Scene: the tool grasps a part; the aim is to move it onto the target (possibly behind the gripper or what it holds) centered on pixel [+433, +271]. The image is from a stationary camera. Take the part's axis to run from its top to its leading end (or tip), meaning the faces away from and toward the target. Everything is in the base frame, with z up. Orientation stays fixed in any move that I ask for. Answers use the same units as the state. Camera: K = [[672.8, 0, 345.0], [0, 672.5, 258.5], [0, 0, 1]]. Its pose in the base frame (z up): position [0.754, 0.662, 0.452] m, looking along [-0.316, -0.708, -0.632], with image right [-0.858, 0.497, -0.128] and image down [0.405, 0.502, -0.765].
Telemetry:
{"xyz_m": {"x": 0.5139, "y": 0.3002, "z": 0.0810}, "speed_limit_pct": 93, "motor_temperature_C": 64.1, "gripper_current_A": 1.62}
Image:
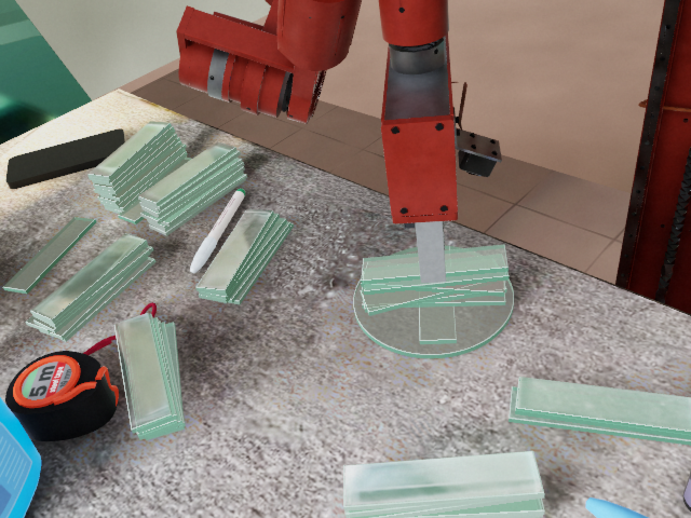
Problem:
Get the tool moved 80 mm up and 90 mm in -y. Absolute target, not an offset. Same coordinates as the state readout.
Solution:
{"x": 0.5139, "y": 0.2102, "z": 0.1610}

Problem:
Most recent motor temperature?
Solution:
64.1 C
